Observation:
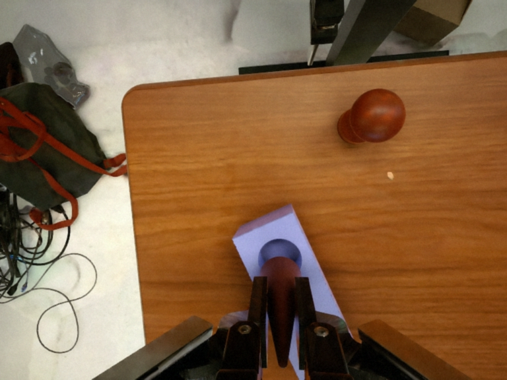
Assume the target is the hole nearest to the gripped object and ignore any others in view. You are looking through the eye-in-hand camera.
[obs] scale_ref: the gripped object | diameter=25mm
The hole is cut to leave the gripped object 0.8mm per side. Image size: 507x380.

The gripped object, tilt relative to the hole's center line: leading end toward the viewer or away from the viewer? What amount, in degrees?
Toward, 1°

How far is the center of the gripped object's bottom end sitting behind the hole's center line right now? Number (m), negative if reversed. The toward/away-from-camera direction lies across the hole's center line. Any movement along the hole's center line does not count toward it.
0.0091

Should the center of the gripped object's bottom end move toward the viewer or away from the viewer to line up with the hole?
Toward

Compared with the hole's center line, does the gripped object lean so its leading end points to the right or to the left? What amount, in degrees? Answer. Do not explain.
Left, 1°

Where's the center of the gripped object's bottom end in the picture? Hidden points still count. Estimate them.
(280, 276)

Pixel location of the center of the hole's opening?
(279, 260)

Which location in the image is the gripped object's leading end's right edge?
(301, 277)

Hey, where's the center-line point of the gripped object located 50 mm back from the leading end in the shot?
(281, 323)

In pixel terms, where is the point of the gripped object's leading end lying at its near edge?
(280, 256)

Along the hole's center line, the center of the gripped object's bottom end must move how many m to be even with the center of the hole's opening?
0.0028 m

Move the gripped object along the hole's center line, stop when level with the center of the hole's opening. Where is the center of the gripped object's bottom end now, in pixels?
(280, 274)
